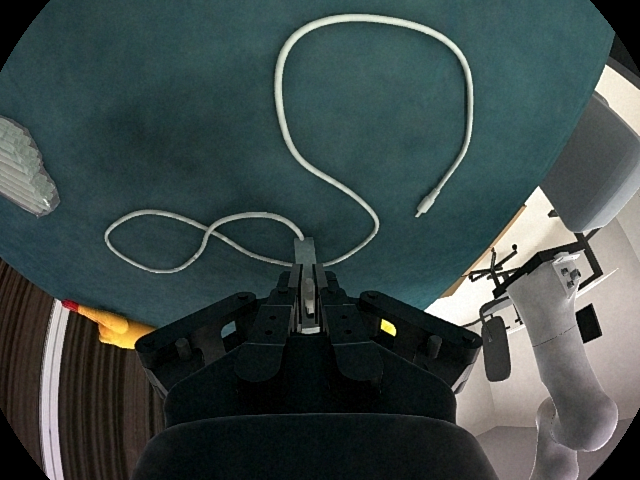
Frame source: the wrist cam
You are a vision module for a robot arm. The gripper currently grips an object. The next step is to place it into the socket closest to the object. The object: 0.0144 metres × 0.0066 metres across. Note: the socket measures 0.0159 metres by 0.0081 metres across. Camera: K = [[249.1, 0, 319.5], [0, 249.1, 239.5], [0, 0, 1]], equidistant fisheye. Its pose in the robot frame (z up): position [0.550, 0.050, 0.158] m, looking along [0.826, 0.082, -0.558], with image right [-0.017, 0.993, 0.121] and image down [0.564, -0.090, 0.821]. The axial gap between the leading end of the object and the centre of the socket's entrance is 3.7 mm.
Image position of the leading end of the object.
[309, 305]

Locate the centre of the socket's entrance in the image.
[311, 306]

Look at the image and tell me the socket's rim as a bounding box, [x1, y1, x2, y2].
[304, 296, 318, 317]

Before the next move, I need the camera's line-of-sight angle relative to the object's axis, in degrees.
21

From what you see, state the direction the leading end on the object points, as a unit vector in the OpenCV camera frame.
[-0.04, 0.59, 0.81]

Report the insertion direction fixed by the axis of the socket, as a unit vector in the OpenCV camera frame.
[-0.02, 0.56, 0.83]

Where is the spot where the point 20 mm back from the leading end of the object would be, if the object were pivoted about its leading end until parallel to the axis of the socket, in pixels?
[308, 294]

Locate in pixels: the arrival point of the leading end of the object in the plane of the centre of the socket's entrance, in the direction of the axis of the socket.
[309, 306]

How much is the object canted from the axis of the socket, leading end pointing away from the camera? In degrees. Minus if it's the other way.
-2

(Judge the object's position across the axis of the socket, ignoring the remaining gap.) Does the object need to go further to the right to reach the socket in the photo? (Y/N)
Y

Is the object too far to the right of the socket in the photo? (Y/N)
N

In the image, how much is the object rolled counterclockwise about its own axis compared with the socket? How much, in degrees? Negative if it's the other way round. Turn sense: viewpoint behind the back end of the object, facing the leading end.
8

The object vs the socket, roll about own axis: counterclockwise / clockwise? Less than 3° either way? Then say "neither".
counterclockwise

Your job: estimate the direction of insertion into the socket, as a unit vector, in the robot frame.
[1.00, 0.00, 0.00]

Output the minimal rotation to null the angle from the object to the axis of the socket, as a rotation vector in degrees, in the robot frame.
[0, 2, 1]

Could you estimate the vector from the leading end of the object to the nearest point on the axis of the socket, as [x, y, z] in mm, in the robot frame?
[0.0, 1.5, 0.2]

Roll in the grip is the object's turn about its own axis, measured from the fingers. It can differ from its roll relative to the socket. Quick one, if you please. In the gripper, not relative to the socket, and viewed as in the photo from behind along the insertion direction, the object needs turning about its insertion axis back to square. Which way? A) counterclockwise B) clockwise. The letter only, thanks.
B

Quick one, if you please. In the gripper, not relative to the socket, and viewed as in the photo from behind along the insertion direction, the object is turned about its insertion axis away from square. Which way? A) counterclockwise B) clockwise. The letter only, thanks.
A
